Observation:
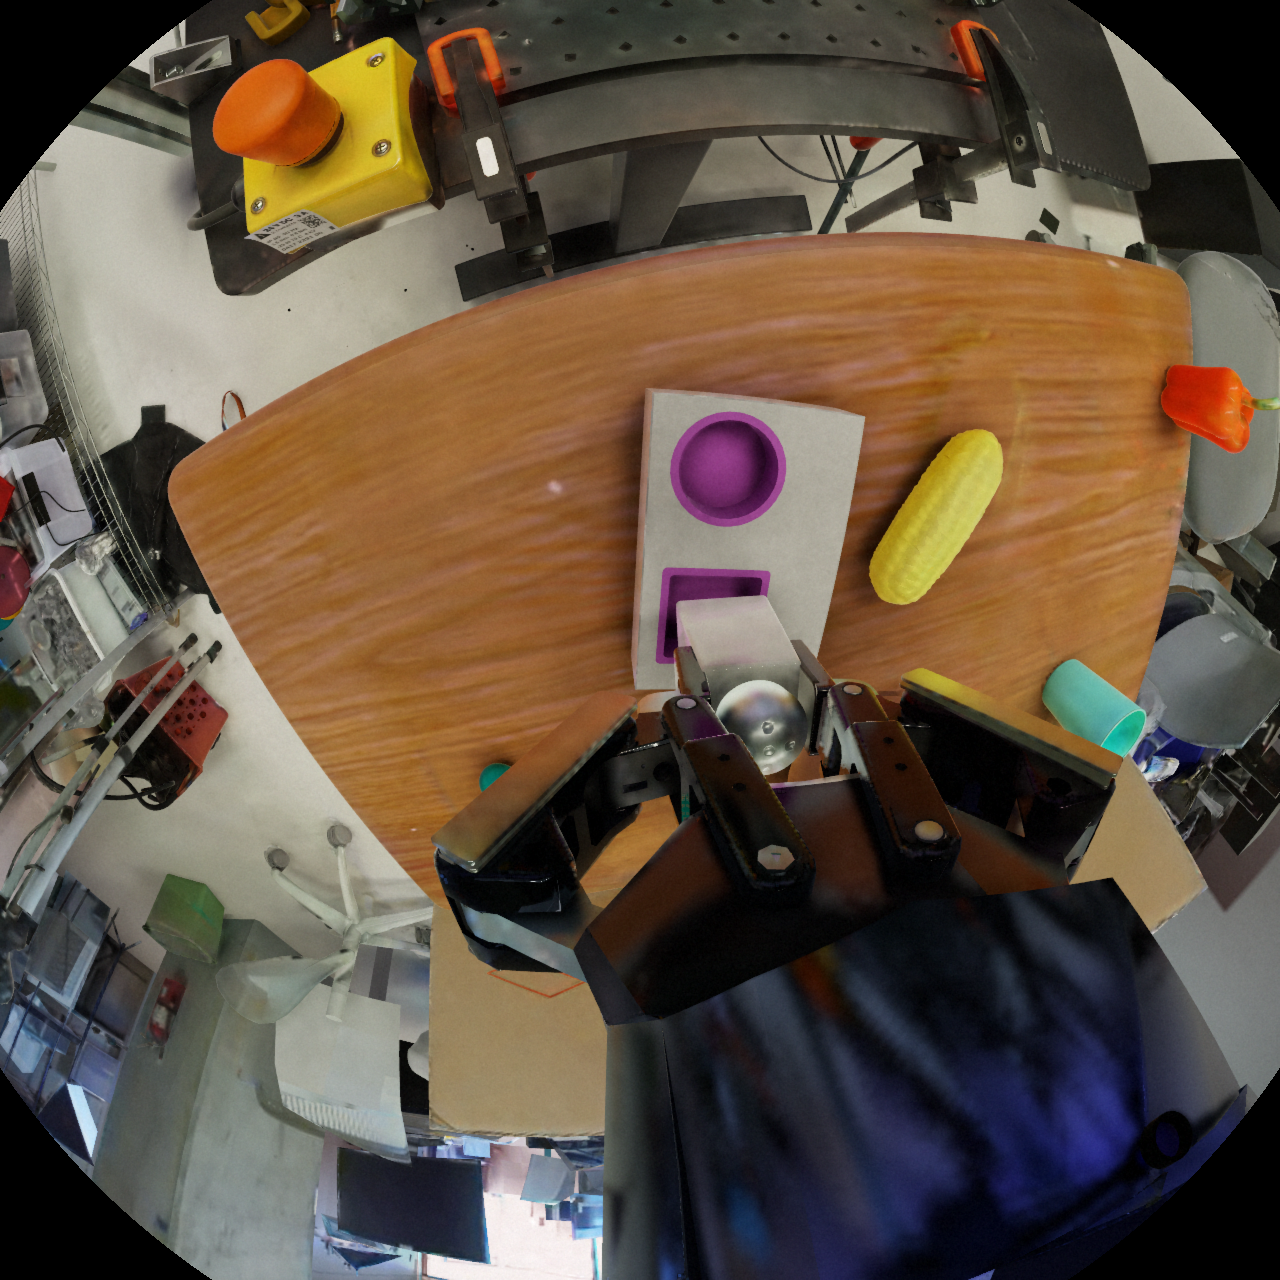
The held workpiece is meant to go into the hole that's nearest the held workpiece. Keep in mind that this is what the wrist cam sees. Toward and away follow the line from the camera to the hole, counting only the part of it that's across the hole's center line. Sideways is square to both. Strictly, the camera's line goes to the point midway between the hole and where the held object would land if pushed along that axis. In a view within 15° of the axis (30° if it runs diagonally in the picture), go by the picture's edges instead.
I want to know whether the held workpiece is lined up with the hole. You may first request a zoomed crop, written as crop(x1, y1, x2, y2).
crop(530, 480, 890, 840)
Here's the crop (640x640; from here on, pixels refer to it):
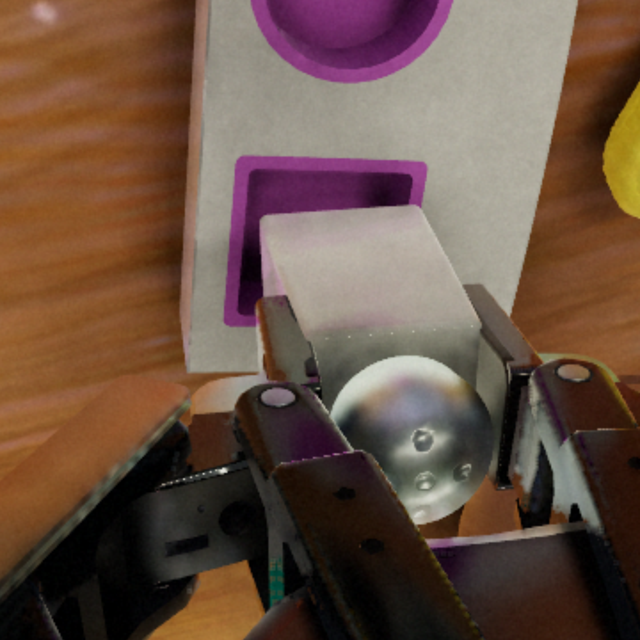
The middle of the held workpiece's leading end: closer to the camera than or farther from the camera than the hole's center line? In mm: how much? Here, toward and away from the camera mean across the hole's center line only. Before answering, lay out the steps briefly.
Leading end at [342, 285], hole at [323, 246]
Gap along the axis ≈ 7.6 mm
Pushed straight in, it lands at [335, 268]
Its miss has a component of 24.7 px farther from the camera
Scale that way ≈ 3.85 px/mm
Offset = 24.7 / 3.85 = 6.4 mm
Answer: farther, 6.4 mm
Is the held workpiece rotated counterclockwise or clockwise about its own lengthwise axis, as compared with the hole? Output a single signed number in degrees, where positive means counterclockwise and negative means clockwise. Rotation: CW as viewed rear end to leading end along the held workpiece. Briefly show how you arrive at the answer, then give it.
Across its leading end, its midline runs from [262, 291] to [420, 279]
Matched to the hole, that would run from [262, 282] to [419, 288]
So it's rolled about 7° counterclockwise
Answer: 7
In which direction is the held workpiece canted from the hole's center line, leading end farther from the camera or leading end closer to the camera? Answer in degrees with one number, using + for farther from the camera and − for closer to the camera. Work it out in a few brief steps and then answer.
Leading end at [342, 285]
50 mm back along its center line: [387, 390]
If it were straight, that would be at [400, 430]
The difference has a component of 38.3 px closer to the camera
At about 4.36 px/mm, that's 38.3 / 4.36 = 8.8 mm
Its rear end leans asin(8.8 / 50) = 10° that way, so its leading end points farther from the camera
Answer: 10
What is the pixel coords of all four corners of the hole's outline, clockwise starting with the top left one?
[249, 168], [413, 173], [389, 315], [236, 315]
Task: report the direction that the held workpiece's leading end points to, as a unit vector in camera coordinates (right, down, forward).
[-0.01, -0.36, 0.93]
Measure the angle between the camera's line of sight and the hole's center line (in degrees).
30°
